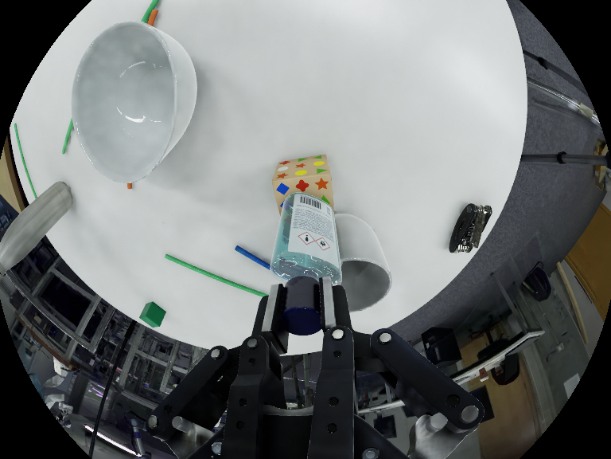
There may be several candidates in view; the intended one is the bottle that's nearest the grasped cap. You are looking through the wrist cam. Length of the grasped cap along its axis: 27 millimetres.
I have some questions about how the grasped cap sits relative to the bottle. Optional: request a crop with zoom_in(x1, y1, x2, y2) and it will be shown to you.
zoom_in(270, 260, 380, 370)
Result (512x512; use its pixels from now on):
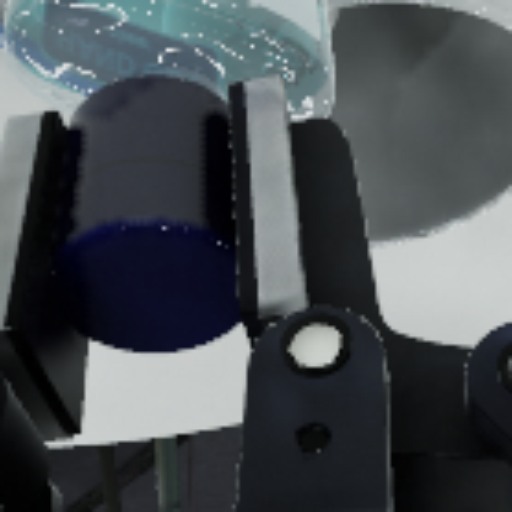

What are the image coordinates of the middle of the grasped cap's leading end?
(155, 142)

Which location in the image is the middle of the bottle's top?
(171, 103)

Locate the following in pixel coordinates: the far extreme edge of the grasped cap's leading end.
(153, 204)

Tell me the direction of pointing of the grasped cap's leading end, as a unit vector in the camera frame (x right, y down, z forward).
[0.01, -0.44, 0.90]

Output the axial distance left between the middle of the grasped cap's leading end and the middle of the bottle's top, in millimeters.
6.5 mm

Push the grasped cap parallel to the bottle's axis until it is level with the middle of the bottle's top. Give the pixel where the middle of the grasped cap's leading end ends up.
(156, 105)

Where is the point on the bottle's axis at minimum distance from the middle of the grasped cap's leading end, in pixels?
(170, 141)

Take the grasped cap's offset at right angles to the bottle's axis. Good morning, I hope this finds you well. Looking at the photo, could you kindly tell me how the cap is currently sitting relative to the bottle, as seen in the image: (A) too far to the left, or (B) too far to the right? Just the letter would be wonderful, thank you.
A

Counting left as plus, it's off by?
2.1 mm

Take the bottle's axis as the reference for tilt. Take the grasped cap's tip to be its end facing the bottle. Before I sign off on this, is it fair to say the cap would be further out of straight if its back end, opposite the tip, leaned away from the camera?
No

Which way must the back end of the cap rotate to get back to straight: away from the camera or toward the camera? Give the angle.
Away from the camera, 11°

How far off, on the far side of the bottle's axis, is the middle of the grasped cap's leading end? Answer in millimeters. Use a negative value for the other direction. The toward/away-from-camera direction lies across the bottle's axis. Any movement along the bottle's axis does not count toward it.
0.4

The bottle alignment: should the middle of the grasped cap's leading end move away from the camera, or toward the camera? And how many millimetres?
toward, 0.4 mm
